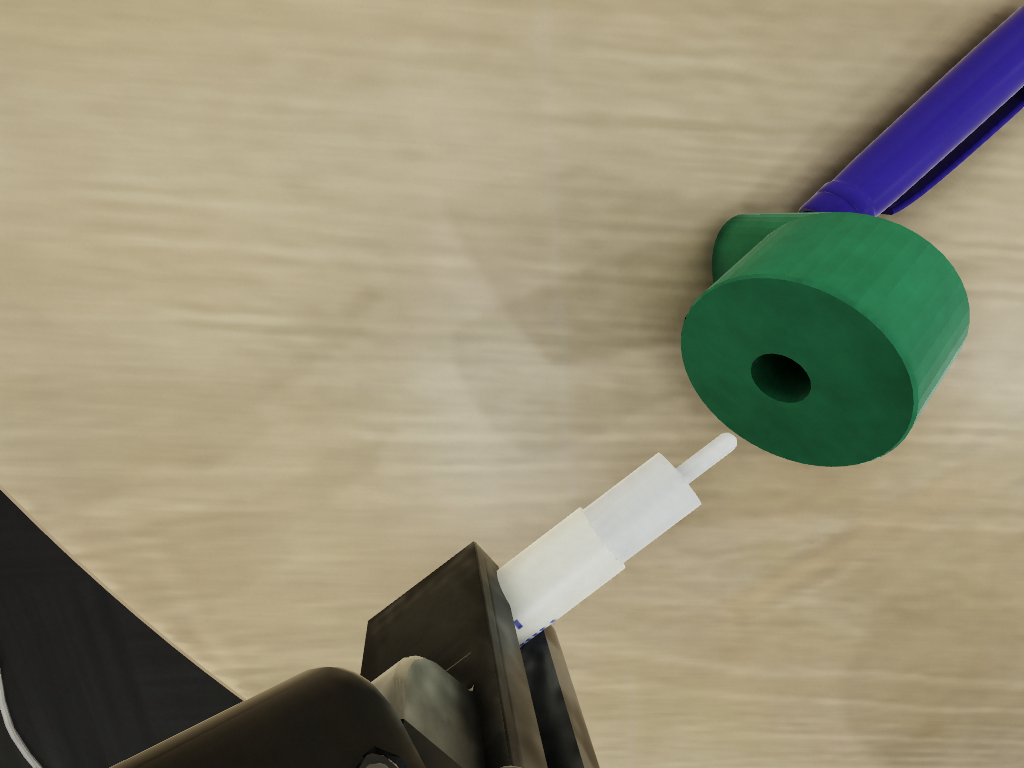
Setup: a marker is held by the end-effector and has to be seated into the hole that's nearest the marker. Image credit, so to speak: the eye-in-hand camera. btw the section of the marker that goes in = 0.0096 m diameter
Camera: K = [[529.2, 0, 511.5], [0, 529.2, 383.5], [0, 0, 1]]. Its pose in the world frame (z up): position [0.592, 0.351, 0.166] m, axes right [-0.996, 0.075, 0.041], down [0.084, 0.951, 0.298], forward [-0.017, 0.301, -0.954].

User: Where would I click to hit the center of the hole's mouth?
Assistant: (779, 378)
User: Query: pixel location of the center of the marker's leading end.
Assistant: (734, 436)
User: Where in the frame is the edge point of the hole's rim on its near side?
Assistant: (794, 360)
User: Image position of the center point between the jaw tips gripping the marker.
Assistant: (460, 622)
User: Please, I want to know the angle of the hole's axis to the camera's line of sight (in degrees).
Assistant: 45
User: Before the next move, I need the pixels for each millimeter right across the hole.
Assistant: 6.2
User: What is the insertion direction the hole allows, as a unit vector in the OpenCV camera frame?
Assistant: [0.70, -0.57, 0.43]
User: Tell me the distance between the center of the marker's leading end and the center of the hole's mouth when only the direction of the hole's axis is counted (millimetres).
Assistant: 18.9
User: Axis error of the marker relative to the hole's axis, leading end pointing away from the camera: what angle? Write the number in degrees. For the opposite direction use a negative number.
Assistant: -25
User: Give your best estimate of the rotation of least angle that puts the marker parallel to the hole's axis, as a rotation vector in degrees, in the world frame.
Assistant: [15, -22, -6]
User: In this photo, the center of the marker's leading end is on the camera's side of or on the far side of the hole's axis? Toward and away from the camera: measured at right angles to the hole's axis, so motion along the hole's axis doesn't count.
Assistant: camera's side
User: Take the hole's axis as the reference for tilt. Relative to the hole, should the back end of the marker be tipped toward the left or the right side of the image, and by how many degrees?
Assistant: Toward the right side, 11 degrees
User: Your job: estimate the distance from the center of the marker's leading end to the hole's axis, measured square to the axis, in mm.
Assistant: 4.1
